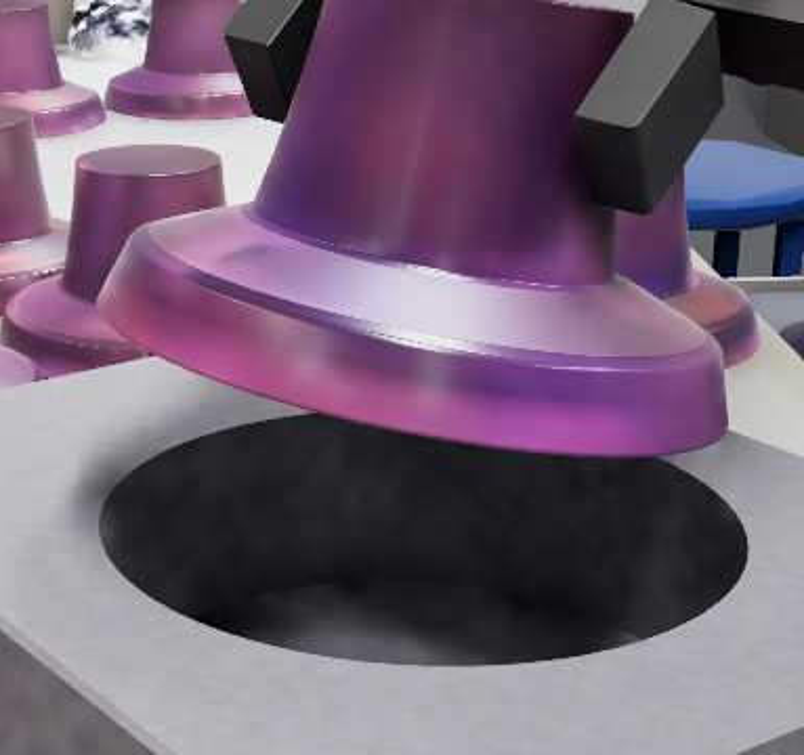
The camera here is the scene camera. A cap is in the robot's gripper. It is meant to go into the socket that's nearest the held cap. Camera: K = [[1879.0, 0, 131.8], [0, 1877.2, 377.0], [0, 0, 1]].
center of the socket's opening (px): [415, 517]
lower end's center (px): [406, 355]
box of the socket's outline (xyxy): [98, 409, 748, 666]
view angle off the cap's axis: 78.1°
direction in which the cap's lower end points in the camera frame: [-0.16, 0.96, 0.24]
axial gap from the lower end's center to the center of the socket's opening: 19.8 mm
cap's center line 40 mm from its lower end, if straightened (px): [414, 36]
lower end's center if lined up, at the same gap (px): [420, 369]
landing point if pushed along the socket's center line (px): [402, 500]
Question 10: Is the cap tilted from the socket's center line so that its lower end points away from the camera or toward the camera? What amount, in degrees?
toward, 6.2°
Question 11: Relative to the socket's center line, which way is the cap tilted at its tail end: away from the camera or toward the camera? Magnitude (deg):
away, 6.2°
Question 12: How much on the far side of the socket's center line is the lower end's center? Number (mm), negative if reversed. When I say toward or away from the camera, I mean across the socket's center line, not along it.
5.3
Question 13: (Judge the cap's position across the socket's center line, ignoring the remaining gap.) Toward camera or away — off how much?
5.3 mm away from the camera.
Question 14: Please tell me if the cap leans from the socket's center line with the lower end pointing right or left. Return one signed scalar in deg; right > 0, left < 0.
-10.0
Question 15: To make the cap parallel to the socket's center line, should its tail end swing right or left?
left
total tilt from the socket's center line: 11.7°
